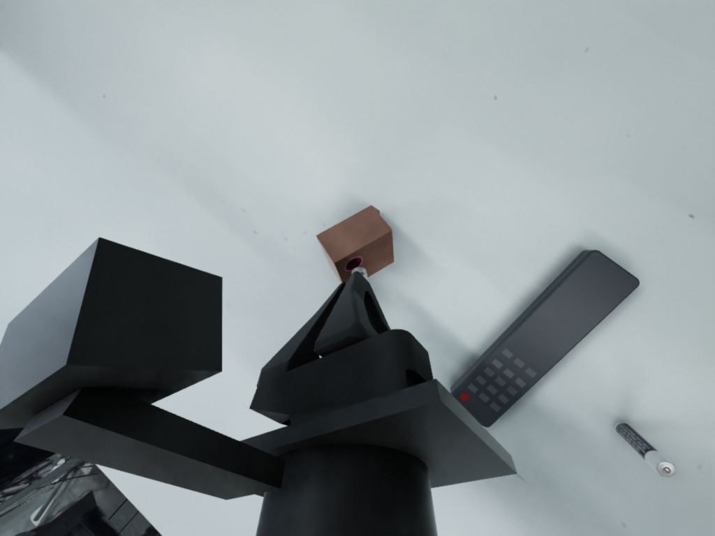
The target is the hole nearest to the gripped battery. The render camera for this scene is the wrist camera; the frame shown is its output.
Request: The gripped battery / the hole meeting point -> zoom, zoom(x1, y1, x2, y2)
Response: zoom(290, 220, 390, 320)
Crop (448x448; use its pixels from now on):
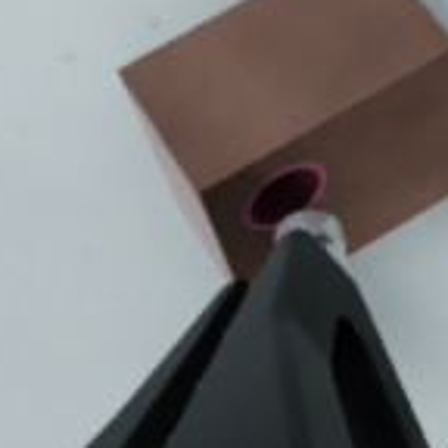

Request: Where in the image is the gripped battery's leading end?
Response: [308, 228]

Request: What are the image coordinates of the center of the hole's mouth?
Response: [285, 197]

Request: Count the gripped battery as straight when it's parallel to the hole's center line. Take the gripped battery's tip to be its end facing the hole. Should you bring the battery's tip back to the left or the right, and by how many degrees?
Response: The left, 21°

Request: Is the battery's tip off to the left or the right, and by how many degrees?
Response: The right, 21°

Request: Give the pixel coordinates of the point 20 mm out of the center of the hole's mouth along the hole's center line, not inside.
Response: [351, 292]

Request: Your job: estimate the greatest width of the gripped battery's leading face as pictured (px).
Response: 67

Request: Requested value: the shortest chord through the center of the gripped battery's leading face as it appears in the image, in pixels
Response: 45

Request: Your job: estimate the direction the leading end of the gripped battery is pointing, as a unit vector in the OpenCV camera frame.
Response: [-0.07, -0.73, 0.68]

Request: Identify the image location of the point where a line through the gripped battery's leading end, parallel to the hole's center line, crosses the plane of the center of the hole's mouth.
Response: [285, 196]

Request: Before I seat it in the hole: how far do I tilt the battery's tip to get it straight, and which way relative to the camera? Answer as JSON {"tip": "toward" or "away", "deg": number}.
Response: {"tip": "toward", "deg": 17}

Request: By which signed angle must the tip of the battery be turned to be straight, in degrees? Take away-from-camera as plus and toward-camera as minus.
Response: -17°
